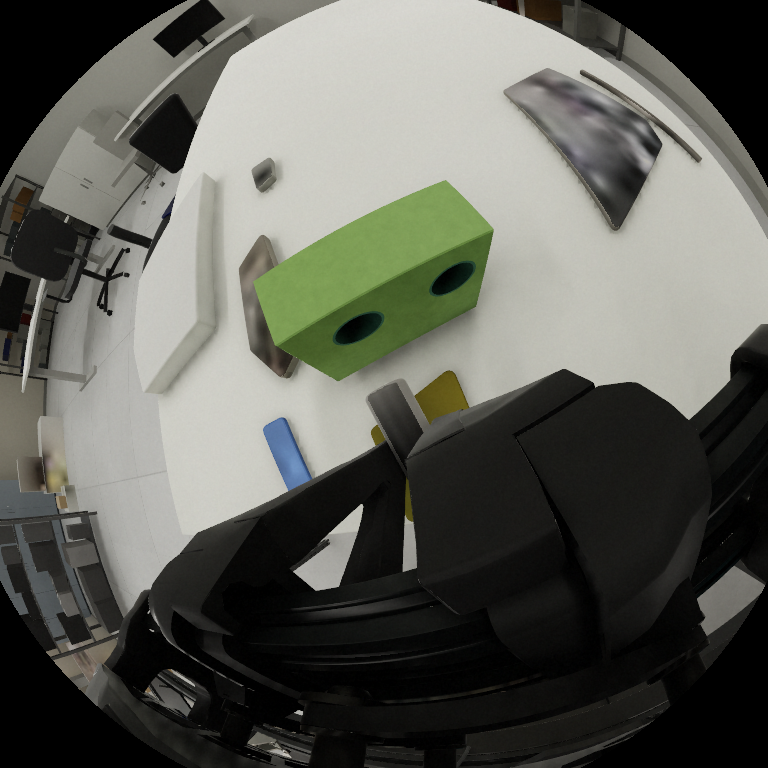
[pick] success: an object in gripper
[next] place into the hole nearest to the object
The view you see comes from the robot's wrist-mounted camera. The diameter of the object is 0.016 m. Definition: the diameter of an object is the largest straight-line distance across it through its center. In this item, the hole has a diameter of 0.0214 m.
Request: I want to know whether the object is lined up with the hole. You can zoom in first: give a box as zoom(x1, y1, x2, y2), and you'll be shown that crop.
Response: zoom(210, 260, 440, 490)
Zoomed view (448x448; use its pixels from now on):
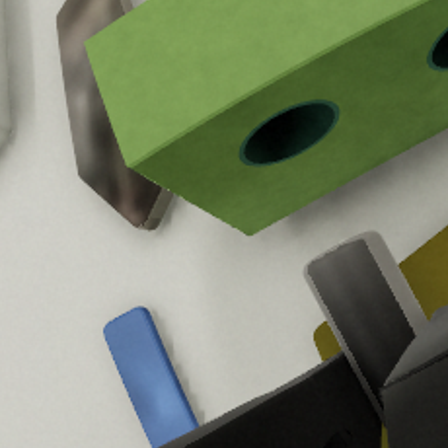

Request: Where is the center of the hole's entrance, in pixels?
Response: [290, 134]

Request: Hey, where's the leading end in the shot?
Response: [337, 247]

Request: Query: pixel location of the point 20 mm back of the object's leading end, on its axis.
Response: [389, 344]

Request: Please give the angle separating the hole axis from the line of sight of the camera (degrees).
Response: 65°

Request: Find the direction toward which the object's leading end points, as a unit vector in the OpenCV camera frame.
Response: [-0.47, -0.88, 0.09]

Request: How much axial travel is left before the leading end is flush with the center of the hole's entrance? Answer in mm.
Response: 29.3 mm

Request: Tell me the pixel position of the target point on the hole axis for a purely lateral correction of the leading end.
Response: [352, 253]

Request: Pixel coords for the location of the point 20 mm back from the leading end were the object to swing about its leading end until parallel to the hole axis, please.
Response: [388, 345]

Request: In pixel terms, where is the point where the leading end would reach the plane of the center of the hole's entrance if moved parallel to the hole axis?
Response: [271, 118]

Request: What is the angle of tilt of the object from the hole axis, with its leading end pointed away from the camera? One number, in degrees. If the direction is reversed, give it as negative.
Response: -9

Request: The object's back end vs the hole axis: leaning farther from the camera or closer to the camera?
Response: farther

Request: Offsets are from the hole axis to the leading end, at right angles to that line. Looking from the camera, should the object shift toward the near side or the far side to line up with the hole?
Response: Far side

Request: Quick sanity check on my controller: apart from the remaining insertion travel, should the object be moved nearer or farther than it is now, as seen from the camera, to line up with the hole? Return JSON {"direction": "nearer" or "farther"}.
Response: {"direction": "farther"}
